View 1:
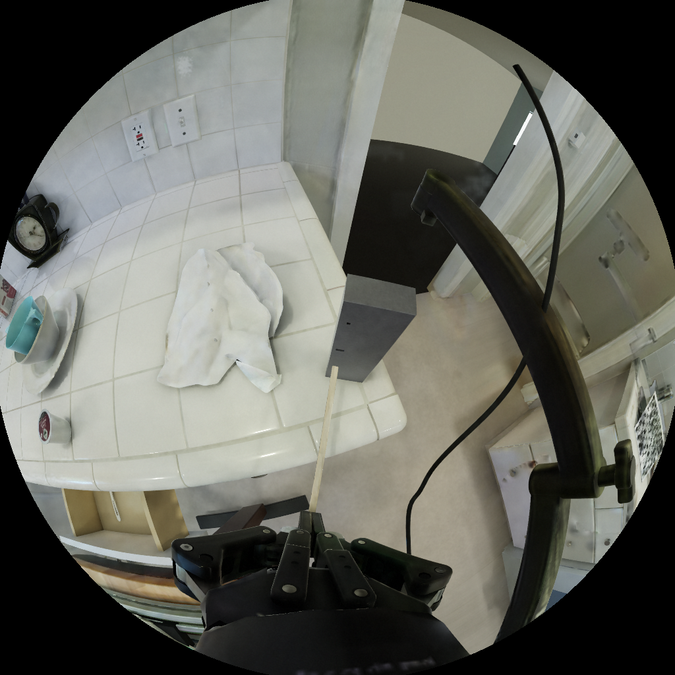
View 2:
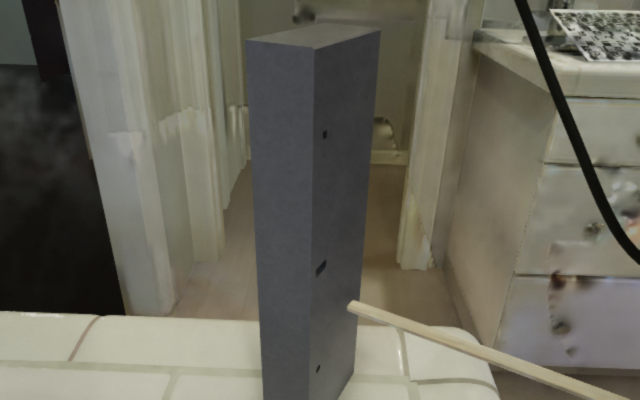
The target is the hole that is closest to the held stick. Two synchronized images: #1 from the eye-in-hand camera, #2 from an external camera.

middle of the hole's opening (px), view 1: [339, 350]
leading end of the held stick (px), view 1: [335, 366]
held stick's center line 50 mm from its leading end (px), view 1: [325, 427]
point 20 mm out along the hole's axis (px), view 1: [336, 374]
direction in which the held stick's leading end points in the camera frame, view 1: [0.15, -0.89, 0.43]
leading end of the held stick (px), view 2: [349, 304]
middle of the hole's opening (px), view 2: [320, 268]
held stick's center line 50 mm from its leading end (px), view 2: [519, 370]
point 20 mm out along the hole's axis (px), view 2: [380, 289]
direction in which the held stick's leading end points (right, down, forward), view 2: [-0.87, -0.25, 0.41]
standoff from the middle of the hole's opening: 10.9 mm
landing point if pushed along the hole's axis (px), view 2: [318, 293]
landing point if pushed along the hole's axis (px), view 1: [337, 354]
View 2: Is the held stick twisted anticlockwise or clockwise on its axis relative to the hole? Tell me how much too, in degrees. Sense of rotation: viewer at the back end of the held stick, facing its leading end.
clockwise, 7°
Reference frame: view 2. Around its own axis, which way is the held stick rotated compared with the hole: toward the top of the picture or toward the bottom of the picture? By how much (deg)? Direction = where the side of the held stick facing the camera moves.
up, 7°
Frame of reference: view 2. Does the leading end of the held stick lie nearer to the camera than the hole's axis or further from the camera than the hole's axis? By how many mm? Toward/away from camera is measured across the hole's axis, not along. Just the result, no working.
further, 5.1 mm
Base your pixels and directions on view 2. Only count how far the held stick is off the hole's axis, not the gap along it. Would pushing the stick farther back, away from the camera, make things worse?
Yes
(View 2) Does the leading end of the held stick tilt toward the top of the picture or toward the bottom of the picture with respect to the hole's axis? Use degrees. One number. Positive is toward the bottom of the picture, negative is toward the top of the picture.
-1
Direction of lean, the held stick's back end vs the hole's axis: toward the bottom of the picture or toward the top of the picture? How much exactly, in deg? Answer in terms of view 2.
down, 1°
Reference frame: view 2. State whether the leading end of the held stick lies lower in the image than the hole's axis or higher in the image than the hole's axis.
lower
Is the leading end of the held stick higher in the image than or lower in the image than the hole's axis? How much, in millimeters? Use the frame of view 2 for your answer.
lower, 7.6 mm
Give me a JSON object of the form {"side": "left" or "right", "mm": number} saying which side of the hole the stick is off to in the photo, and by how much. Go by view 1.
{"side": "left", "mm": 1.7}
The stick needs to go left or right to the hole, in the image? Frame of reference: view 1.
Right
